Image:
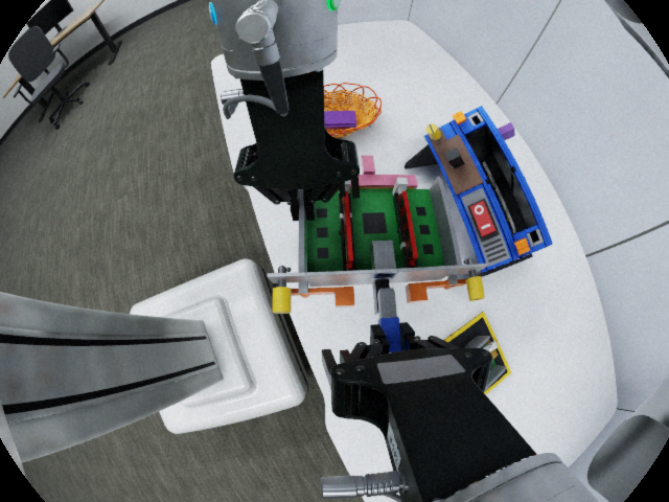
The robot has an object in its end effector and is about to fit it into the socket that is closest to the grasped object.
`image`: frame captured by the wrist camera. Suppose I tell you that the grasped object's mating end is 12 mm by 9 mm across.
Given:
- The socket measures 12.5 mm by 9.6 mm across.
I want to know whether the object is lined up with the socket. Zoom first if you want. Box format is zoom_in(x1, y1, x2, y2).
zoom_in(330, 250, 440, 360)
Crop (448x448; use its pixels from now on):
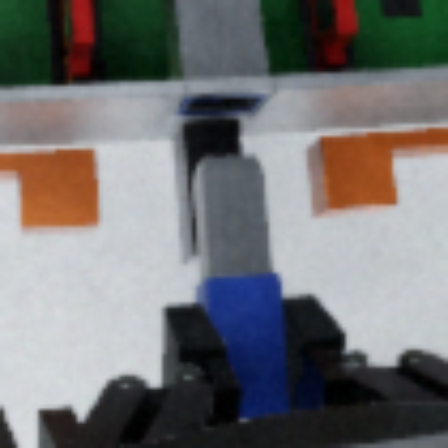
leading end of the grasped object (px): (226, 160)
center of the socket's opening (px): (221, 106)
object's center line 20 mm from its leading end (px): (235, 263)
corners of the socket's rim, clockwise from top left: (193, 100), (259, 97), (248, 111), (184, 114)
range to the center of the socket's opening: 21.4 cm
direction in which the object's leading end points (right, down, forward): [-0.04, -0.93, 0.37]
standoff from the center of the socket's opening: 11.7 mm
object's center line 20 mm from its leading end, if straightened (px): (234, 264)
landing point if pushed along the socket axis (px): (220, 101)
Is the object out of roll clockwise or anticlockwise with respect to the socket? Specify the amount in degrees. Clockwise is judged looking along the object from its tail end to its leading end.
Unclear from this view: probably between 11° clockwise and 22° anticlockwise. I'd look again from closer, or from another side.
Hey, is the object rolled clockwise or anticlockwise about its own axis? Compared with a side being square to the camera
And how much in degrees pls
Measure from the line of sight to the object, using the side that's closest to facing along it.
Unclear from this view: probably between 34° clockwise and 2° clockwise. I'd look again from closer, or from another side.
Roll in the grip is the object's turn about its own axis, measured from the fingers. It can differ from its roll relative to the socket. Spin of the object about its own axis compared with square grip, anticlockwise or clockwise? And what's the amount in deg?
Can't tell exactly from this view: somewhere between 5° clockwise and 27° anticlockwise. A closer look or another angle would help.
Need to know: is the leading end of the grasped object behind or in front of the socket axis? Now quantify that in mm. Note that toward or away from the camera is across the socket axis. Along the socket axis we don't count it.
Can't tell exactly from this view: probably between 13.0 mm in front and 2.0 mm behind. A closer look or another angle would help.
